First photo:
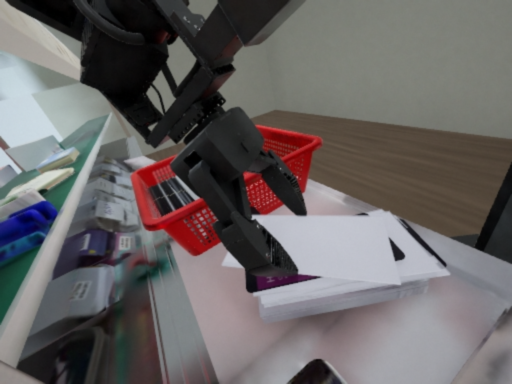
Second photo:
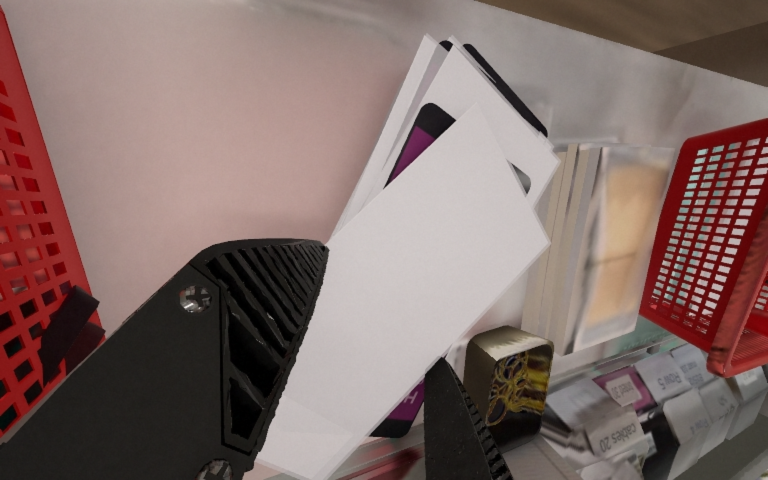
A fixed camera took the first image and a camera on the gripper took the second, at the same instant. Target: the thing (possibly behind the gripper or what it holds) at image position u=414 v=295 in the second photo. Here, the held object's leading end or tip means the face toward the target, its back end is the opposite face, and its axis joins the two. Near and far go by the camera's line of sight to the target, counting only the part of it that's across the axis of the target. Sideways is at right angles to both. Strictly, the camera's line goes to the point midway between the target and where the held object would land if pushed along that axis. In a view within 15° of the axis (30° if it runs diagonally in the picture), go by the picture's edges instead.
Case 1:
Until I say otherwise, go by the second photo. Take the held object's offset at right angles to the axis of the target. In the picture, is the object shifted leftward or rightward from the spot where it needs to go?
It's shifted leftward.
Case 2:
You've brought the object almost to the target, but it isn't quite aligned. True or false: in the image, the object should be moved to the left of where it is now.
False
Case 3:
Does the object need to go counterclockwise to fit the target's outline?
Yes
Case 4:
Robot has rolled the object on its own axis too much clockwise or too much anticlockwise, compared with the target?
clockwise
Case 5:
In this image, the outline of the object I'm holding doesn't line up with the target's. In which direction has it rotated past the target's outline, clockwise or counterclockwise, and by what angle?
Clockwise, 22°.
